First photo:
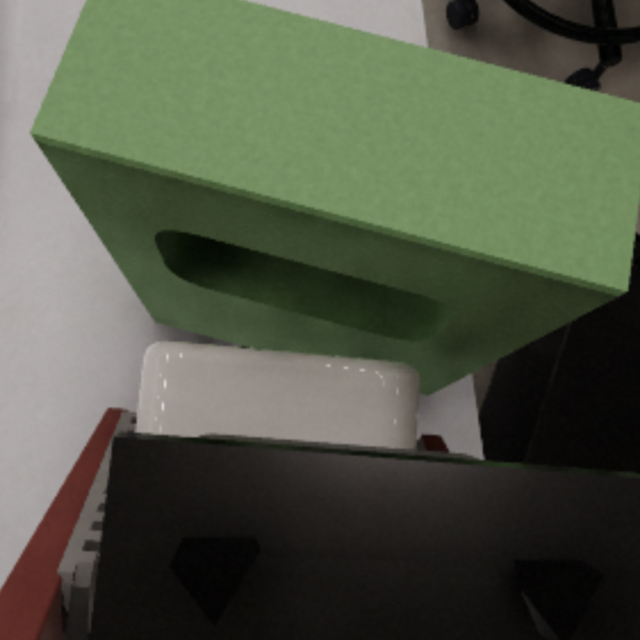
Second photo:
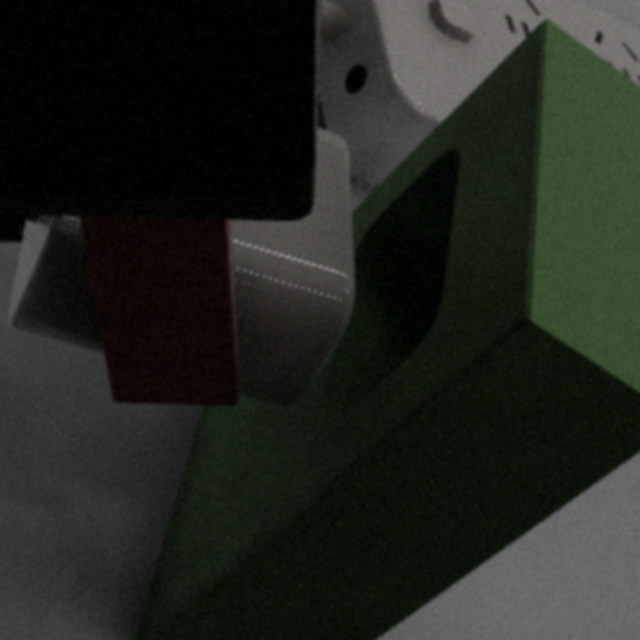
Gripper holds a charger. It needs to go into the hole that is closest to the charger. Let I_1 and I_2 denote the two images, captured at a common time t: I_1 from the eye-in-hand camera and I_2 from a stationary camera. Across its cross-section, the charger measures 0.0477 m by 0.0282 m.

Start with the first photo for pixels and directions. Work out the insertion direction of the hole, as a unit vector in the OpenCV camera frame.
[0.25, -0.92, 0.29]

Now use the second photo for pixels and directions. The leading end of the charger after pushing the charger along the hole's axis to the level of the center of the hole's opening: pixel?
(370, 299)

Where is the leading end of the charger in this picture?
(323, 269)

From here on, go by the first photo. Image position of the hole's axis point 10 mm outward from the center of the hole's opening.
(286, 345)

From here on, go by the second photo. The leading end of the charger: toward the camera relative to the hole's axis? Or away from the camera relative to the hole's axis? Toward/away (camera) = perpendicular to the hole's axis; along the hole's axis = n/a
away

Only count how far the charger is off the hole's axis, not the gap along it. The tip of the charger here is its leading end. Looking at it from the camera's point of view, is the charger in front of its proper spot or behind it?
behind

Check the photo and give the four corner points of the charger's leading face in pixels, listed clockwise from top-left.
(352, 125), (362, 317), (291, 424), (291, 230)

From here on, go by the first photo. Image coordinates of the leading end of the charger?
(284, 351)

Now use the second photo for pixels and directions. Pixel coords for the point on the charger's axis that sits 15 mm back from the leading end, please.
(240, 243)

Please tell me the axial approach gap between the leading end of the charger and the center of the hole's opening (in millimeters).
10.0 mm

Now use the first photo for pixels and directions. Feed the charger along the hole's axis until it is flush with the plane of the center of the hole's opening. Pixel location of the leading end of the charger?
(298, 300)

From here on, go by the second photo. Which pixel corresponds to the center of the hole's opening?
(392, 279)

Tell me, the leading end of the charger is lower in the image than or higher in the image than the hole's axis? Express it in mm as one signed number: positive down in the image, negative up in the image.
+4.9

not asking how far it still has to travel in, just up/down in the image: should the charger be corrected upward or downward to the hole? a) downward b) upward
b

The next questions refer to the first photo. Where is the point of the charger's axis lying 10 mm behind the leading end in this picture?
(279, 407)

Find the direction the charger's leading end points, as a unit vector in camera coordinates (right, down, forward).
[0.09, -0.99, 0.11]

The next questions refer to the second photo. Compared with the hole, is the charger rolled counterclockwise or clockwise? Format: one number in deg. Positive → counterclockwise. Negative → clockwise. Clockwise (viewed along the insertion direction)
+2

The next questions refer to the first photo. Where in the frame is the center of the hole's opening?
(300, 291)

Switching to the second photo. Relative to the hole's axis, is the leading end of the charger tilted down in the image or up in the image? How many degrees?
up, 15°

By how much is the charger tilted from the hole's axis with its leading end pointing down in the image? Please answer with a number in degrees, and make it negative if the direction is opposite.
-15

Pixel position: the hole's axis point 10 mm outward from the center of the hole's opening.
(344, 248)

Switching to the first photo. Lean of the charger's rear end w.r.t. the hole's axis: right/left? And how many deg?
right, 10°

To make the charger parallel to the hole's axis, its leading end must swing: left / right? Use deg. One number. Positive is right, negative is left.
+10
